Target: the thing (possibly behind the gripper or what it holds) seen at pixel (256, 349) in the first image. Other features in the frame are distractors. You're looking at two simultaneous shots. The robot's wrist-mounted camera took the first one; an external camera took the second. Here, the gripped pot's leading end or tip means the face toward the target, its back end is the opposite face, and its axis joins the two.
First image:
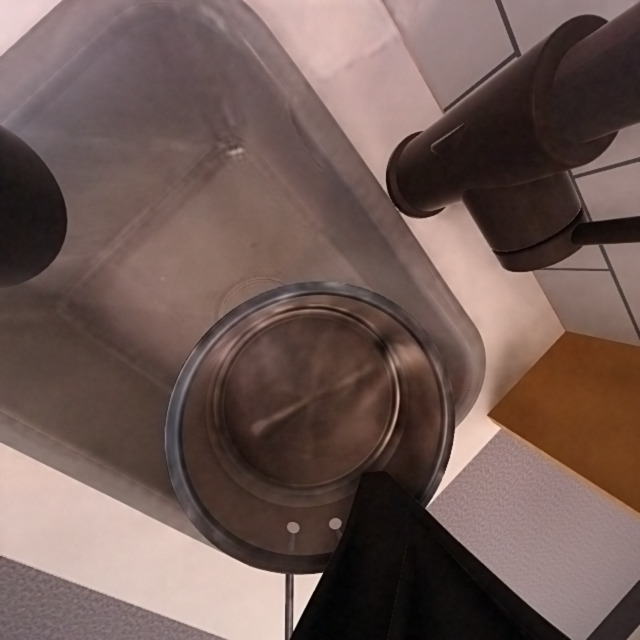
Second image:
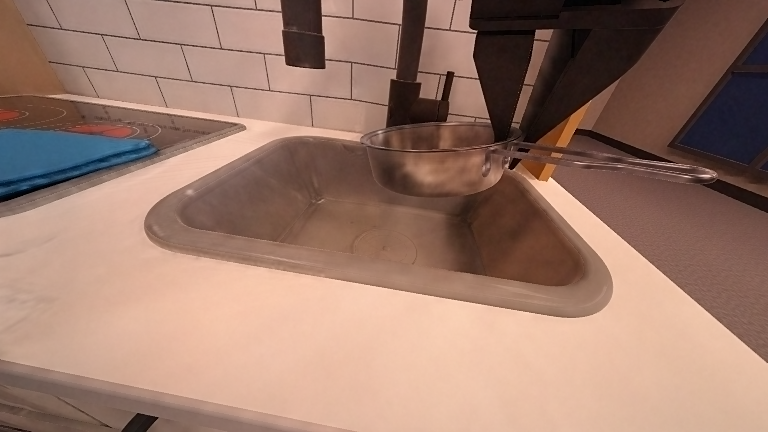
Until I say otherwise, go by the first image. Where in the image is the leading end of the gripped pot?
(311, 400)
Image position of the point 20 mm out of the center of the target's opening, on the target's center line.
(257, 365)
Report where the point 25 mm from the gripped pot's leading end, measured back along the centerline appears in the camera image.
(321, 423)
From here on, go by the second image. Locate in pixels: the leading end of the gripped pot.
(434, 175)
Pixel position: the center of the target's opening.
(388, 181)
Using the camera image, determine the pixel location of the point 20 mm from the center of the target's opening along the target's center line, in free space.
(391, 155)
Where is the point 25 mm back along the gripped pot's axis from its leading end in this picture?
(435, 139)
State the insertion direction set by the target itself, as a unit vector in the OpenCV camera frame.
[-0.10, 0.83, 0.56]
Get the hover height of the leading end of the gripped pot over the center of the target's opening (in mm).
9.9 mm
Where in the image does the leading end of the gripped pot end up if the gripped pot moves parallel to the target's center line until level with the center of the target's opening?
(431, 187)
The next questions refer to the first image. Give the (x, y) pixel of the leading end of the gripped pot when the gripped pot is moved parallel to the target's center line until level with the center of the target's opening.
(307, 390)
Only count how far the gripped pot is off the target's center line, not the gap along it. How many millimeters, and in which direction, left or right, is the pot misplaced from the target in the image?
16.8 mm, right
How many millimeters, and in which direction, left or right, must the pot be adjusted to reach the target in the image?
16.8 mm, left
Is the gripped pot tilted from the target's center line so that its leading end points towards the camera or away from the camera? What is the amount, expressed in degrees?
Away, 11°
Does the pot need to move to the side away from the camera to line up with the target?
No
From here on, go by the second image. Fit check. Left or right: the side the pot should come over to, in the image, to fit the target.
Left
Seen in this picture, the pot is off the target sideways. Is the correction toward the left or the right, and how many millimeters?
Toward the left, 32.2 mm
